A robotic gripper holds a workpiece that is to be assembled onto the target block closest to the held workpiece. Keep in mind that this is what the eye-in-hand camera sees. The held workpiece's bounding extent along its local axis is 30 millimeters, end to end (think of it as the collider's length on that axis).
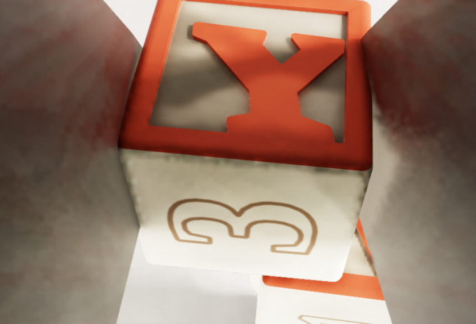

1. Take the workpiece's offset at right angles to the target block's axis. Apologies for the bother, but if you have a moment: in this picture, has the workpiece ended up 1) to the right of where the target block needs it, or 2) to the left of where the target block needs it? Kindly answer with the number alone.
2

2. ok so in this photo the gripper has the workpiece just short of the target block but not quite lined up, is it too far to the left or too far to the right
too far to the left

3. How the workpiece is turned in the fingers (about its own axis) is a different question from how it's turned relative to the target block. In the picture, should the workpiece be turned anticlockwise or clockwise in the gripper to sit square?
anticlockwise

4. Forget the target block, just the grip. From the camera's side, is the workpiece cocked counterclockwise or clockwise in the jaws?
clockwise

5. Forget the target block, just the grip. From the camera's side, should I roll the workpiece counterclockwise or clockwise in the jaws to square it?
counterclockwise

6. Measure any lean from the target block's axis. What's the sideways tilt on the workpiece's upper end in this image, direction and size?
Left, 2°

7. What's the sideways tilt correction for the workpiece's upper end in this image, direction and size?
Right, 2°

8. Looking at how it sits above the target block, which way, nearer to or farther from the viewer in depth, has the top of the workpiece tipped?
Away from the viewer

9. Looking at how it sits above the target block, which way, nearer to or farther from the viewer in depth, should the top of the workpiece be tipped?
Toward the viewer

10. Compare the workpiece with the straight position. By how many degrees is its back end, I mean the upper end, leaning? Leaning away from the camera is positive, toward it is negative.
+7°

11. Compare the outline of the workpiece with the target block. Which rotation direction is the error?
Counterclockwise

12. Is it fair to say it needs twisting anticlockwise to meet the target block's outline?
No

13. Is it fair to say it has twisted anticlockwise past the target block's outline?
Yes
